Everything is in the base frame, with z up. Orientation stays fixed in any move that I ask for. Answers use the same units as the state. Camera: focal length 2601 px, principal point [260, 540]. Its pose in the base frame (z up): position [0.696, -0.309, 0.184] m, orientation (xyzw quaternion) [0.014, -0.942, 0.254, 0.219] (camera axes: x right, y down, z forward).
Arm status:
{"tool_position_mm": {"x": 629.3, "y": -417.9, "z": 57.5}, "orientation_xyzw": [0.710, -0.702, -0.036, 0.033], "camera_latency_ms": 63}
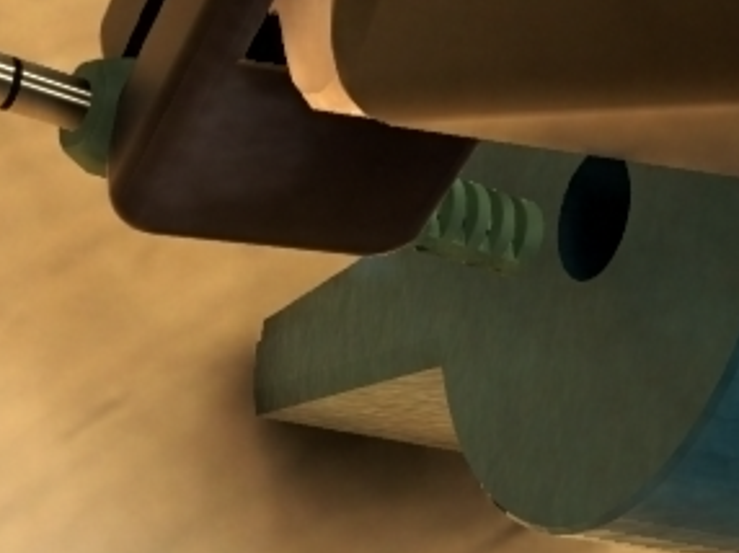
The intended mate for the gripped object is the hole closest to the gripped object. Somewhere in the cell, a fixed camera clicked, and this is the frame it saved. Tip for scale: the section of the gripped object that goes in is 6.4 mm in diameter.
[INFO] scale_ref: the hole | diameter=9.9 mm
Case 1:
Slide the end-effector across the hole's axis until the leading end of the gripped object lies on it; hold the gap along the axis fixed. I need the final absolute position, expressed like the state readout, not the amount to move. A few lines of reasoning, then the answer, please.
Now at {"x": 629.3, "y": -417.9, "z": 57.5}
Move by {"x": 0.0, "y": -1.8, "z": 2.3}
x: 629.3 + 0.0 = 629.3
y: -417.9 - 1.8 = -419.7
z: 57.5 + 2.3 = 59.8
=> {"x": 629.3, "y": -419.7, "z": 59.8}
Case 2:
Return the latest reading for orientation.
[0.710, -0.702, -0.036, 0.033]
